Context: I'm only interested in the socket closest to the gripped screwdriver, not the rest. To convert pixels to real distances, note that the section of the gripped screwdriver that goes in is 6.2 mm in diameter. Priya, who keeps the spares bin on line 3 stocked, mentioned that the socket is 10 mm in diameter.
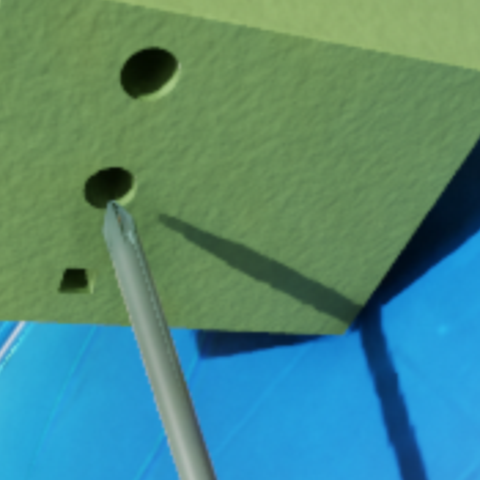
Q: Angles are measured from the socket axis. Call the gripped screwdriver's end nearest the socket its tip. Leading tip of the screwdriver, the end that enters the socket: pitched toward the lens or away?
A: Toward the lens
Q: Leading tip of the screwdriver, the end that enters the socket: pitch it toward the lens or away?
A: Away
